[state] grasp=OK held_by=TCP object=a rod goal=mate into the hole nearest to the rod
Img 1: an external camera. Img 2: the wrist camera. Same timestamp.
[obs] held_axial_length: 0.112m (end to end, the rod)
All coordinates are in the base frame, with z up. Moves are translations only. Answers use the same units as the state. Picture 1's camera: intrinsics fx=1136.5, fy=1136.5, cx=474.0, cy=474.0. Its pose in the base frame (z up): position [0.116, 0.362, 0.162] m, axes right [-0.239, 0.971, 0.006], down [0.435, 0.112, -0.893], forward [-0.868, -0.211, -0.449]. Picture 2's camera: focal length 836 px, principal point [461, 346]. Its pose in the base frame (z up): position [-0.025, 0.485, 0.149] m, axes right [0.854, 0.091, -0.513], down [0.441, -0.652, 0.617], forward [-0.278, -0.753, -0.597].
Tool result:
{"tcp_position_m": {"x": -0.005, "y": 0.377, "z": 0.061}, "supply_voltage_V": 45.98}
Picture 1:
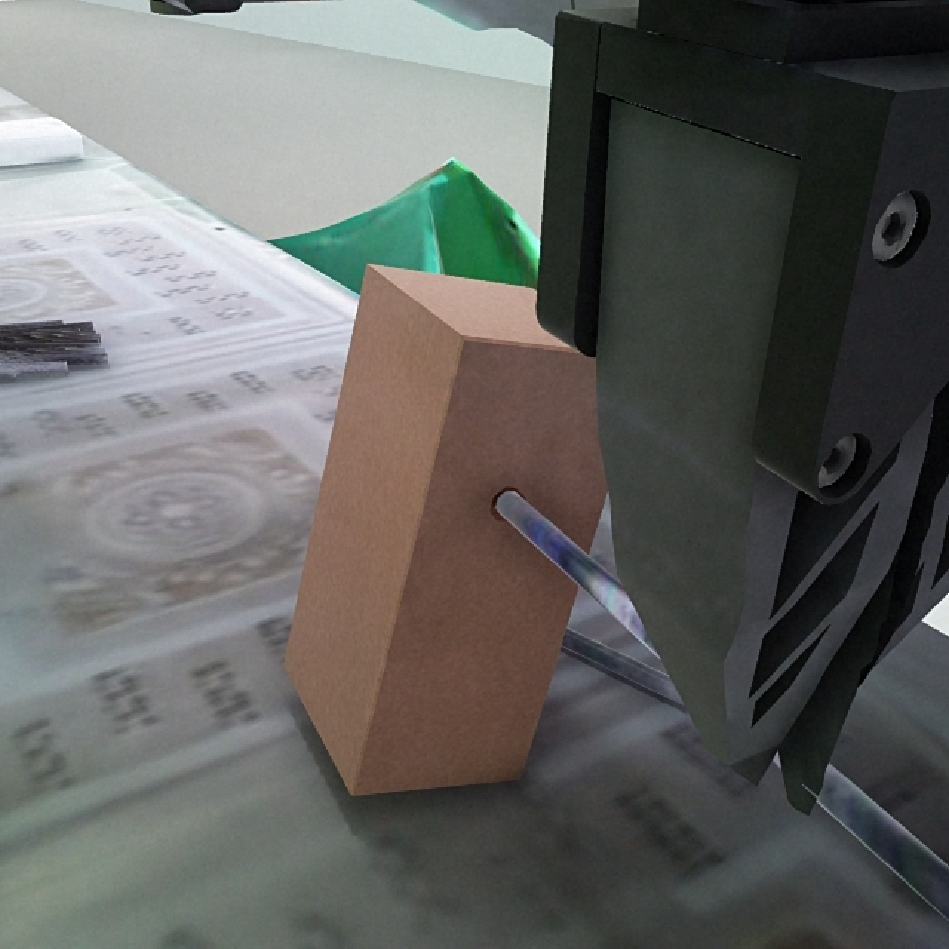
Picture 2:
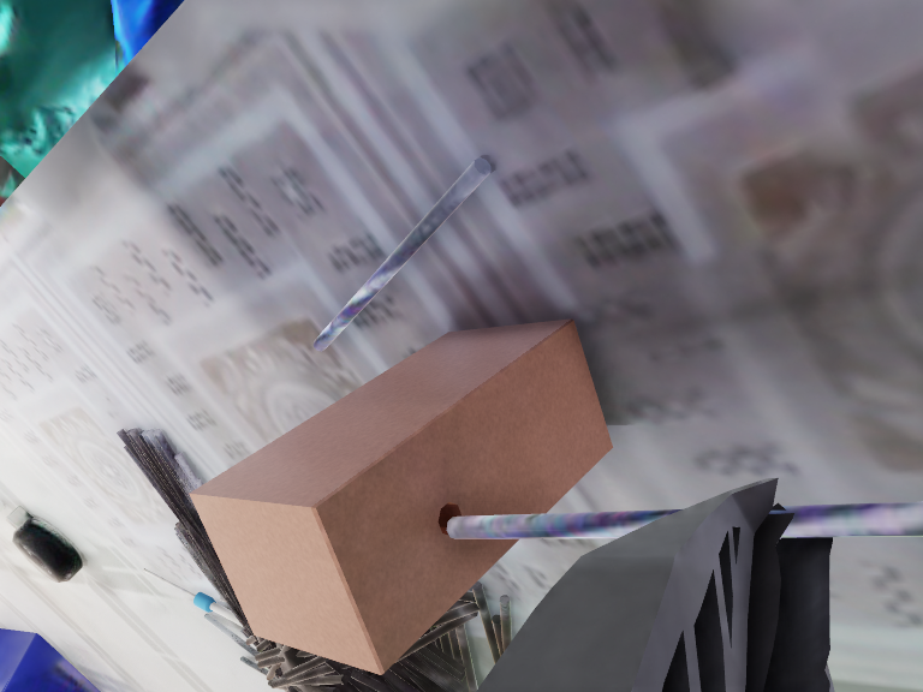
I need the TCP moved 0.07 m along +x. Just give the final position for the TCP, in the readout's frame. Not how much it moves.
{"x": 0.065, "y": 0.377, "z": 0.061}
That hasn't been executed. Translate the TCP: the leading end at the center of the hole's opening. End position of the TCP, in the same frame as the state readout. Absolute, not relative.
{"x": -0.007, "y": 0.377, "z": 0.060}
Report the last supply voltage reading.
45.98 V
